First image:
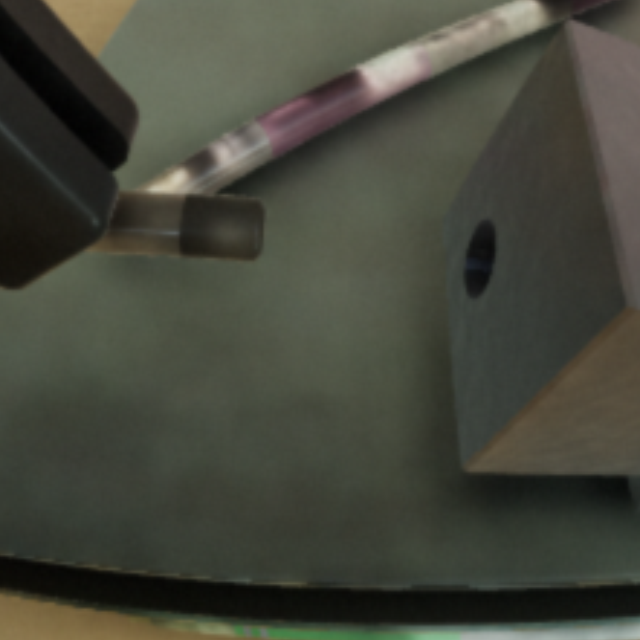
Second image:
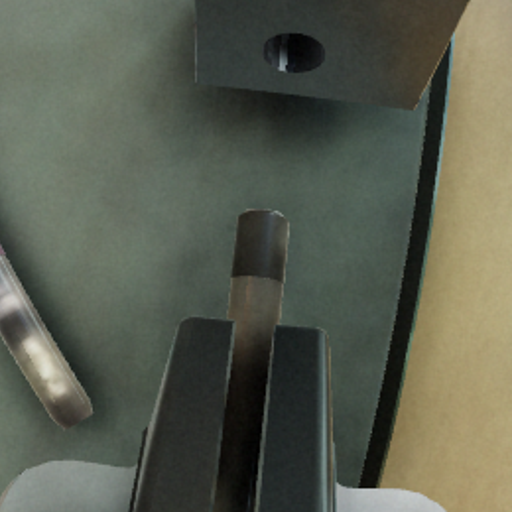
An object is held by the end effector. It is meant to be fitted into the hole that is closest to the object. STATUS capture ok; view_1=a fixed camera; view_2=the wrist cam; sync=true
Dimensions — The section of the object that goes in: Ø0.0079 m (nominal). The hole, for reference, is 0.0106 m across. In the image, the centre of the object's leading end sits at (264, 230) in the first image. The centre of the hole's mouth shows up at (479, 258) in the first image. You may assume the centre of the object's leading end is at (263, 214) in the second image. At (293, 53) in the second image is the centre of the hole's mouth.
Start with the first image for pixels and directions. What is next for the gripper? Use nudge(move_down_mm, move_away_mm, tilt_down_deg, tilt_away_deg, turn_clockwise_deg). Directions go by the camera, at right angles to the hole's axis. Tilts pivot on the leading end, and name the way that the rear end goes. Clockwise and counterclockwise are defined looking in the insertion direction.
nudge(-0.9, -4.9, -5, -5, 0)
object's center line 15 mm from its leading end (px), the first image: (150, 223)
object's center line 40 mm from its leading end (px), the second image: (235, 485)
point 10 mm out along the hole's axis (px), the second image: (290, 103)
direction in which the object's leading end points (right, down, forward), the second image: [0.11, -0.94, 0.32]
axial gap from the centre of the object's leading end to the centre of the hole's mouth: 27.5 mm
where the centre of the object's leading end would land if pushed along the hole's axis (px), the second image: (277, 67)
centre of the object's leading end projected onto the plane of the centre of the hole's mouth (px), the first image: (466, 263)
